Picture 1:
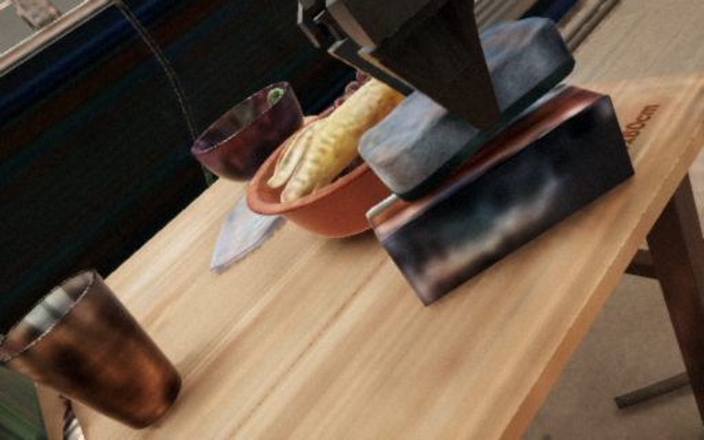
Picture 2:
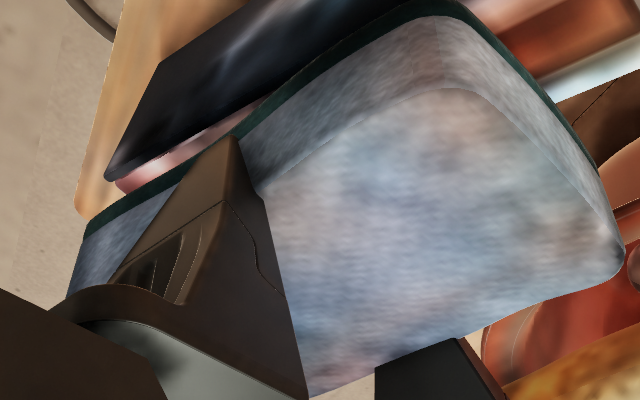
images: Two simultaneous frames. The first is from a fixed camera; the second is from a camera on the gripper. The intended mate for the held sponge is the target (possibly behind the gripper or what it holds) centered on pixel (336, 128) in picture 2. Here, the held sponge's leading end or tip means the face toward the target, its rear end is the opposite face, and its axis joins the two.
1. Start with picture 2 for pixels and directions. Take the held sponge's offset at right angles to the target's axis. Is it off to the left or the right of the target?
right
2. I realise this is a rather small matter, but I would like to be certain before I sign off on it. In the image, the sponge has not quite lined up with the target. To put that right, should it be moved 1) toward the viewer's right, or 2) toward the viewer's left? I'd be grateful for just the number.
2
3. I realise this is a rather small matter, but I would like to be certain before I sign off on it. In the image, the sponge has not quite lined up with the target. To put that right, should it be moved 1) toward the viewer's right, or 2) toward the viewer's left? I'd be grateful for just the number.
2
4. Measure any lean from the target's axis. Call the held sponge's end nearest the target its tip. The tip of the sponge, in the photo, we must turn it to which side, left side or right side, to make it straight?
right
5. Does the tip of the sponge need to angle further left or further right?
Further right
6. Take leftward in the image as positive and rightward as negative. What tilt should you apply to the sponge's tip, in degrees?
-9°
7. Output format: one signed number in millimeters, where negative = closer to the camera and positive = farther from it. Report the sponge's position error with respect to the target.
8.8
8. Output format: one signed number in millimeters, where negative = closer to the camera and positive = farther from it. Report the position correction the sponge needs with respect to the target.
-8.8
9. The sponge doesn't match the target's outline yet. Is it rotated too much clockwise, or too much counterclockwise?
It's rotated too much counterclockwise.
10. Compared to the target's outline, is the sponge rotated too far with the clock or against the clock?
against
